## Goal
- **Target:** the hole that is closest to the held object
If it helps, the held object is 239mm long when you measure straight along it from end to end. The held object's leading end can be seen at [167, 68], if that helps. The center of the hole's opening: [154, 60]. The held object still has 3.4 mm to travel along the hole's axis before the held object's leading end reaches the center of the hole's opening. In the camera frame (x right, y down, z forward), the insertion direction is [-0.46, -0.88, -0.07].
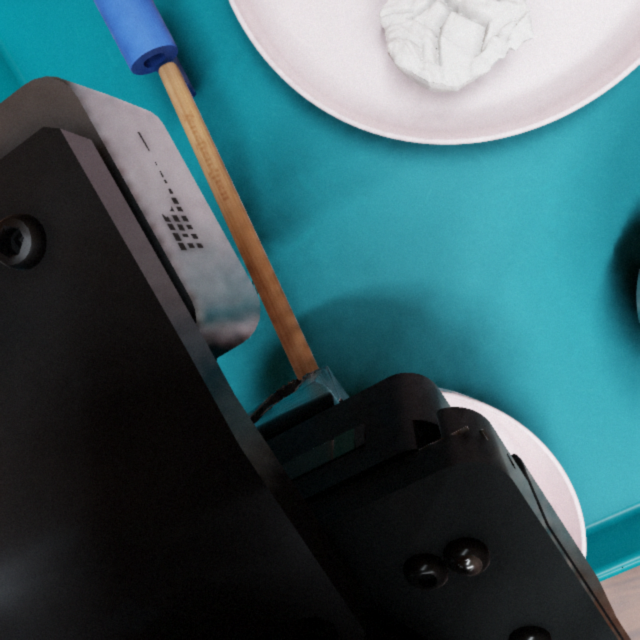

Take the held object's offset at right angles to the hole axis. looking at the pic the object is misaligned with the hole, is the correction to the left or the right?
to the left
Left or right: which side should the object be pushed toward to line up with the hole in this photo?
left
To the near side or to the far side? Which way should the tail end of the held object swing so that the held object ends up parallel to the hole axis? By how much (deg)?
18 degrees to the far side
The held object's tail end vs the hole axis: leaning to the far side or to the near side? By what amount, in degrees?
18 degrees to the near side
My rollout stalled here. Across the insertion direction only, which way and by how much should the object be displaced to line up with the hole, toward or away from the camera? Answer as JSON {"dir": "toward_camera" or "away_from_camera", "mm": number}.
{"dir": "toward_camera", "mm": 2}
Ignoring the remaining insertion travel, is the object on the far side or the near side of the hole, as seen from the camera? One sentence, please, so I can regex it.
It is on the far side.
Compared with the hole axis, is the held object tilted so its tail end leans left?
yes
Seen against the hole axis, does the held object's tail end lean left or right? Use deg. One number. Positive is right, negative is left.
-3
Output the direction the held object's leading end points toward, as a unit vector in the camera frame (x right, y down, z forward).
[-0.42, -0.88, 0.24]
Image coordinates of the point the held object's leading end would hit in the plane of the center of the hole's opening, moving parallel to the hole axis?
[162, 59]
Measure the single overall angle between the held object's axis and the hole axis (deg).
18
